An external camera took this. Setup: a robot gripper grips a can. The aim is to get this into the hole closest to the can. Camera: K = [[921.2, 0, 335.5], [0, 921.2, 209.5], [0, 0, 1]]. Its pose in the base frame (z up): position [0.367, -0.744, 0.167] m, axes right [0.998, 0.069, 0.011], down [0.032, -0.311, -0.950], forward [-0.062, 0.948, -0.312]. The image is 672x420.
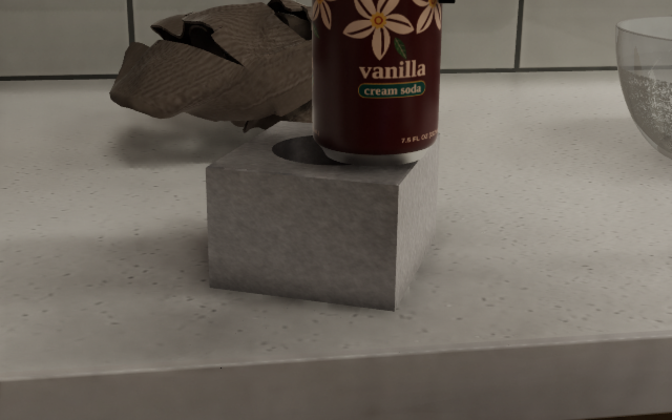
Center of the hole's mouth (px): (333, 149)
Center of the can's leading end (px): (374, 153)
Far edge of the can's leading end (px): (373, 140)
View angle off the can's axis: 75°
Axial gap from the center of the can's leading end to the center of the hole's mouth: 1.4 mm
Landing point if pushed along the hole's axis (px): (374, 156)
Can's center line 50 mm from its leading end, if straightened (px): (377, 44)
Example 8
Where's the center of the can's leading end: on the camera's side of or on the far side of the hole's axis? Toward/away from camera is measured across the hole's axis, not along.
Camera's side
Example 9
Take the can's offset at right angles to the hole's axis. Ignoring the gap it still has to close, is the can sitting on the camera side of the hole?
Yes
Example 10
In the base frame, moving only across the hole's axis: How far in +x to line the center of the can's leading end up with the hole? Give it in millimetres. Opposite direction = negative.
-20.0
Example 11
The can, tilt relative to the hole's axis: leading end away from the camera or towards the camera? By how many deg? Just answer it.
Away, 1°
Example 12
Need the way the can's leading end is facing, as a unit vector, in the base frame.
[0.01, 0.01, -1.00]
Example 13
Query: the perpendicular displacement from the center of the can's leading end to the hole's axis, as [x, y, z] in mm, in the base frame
[-20.0, 10.9, 0.0]
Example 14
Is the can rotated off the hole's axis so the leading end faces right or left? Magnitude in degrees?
0°
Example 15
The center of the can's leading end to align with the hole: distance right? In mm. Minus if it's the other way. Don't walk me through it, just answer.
-19.4
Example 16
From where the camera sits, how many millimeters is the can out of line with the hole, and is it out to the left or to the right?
19.4 mm, to the right
